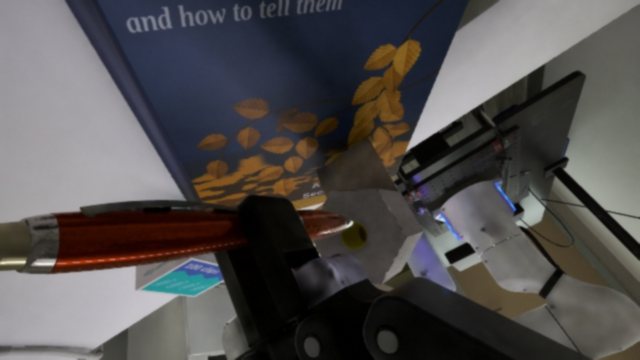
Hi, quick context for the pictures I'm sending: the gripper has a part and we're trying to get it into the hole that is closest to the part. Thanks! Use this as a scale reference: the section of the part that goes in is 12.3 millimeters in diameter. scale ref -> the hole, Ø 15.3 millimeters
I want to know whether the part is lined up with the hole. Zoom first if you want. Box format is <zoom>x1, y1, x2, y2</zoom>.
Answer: <zoom>290, 180, 390, 280</zoom>
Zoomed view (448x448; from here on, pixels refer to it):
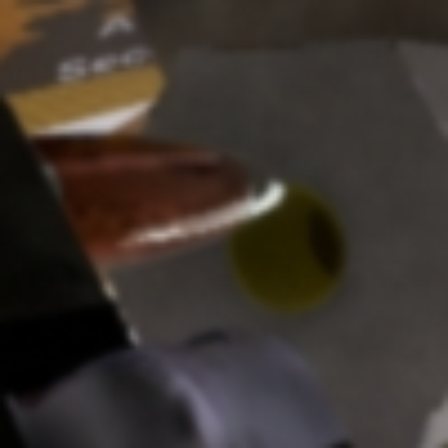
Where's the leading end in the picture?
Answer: (270, 188)
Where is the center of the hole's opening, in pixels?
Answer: (285, 247)
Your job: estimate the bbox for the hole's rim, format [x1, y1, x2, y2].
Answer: [233, 189, 340, 306]
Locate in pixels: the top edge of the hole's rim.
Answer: (275, 189)
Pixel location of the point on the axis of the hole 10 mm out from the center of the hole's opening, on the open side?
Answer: (253, 254)
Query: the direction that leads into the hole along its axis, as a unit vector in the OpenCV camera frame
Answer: [0.51, 0.07, 0.86]
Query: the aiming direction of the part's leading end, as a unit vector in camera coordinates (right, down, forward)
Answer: [0.52, 0.09, 0.85]
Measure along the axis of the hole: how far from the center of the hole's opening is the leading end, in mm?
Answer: 15 mm
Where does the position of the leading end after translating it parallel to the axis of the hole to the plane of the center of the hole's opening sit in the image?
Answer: (317, 182)
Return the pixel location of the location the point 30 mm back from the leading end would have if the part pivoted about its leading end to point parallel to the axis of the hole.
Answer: (147, 202)
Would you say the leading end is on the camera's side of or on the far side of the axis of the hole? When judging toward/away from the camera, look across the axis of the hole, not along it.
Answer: camera's side
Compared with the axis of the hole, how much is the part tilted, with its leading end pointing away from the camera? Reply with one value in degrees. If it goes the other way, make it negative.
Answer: -1
